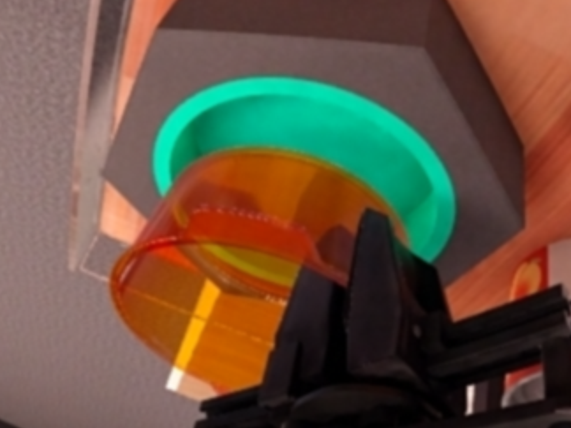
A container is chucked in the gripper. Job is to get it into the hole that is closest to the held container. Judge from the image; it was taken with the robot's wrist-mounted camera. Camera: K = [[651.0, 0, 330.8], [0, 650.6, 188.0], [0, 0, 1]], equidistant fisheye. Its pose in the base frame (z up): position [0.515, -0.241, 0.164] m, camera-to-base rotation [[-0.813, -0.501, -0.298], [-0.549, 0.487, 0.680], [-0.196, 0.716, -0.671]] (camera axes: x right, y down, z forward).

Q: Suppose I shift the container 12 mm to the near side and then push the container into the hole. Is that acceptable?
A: Yes. It's already straight, so go ahead.
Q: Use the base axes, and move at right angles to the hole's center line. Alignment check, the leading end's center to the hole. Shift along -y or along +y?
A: -y
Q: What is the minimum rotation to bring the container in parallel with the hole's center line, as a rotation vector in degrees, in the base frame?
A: [0, -1, 0]
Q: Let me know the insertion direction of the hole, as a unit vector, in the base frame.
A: [0.00, 0.00, -1.00]
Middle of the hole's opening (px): (298, 202)
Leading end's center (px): (288, 233)
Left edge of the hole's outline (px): (168, 161)
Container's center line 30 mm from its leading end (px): (262, 311)
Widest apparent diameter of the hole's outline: 272 px
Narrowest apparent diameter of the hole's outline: 180 px
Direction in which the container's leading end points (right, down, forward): [0.21, -0.71, 0.68]
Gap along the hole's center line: 3 mm
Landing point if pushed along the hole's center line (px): (290, 225)
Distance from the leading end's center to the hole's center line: 12 mm
